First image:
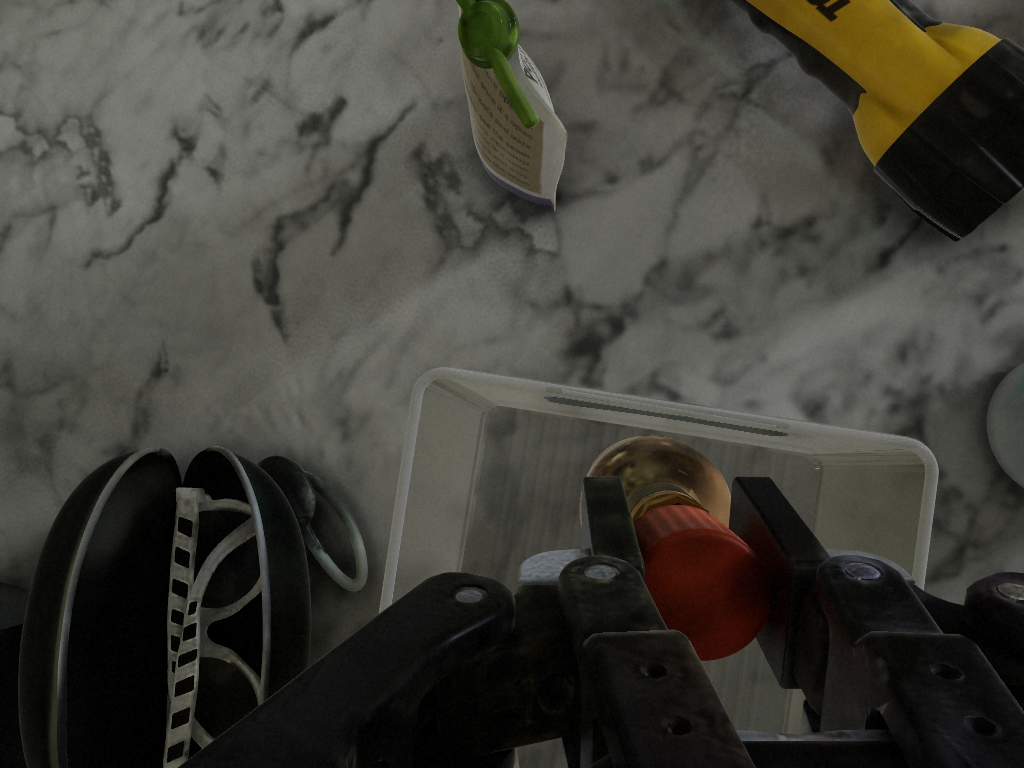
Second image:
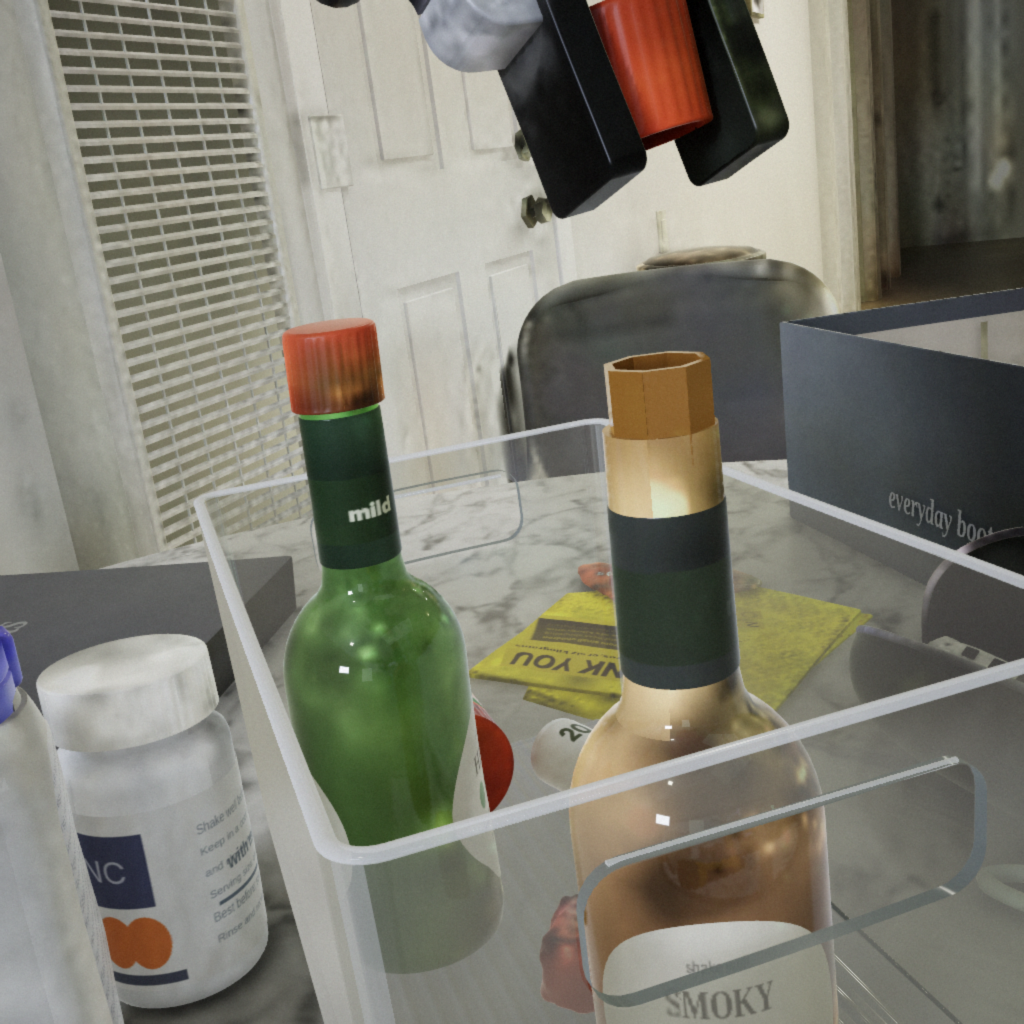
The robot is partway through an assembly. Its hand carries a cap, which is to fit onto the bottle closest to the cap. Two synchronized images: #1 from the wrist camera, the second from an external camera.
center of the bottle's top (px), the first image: [675, 538]
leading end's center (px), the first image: [677, 564]
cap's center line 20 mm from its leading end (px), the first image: [702, 604]
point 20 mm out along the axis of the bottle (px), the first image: [683, 548]
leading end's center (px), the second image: [645, 143]
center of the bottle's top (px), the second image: [656, 361]
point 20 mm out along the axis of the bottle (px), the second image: [646, 244]
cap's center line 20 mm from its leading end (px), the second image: [609, 23]
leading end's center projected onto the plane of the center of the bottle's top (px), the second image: [664, 358]
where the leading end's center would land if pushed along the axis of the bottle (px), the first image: [665, 543]
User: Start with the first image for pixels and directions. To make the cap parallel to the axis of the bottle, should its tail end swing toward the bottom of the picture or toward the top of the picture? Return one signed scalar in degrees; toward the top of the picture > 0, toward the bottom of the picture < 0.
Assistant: 12
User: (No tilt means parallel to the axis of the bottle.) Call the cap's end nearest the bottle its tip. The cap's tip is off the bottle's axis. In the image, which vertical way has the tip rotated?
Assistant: Up
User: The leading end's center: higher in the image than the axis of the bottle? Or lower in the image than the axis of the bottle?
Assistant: lower
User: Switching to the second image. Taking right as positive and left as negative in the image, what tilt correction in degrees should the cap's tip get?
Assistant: -12°
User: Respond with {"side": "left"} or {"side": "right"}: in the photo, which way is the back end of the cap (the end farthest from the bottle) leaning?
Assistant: {"side": "left"}
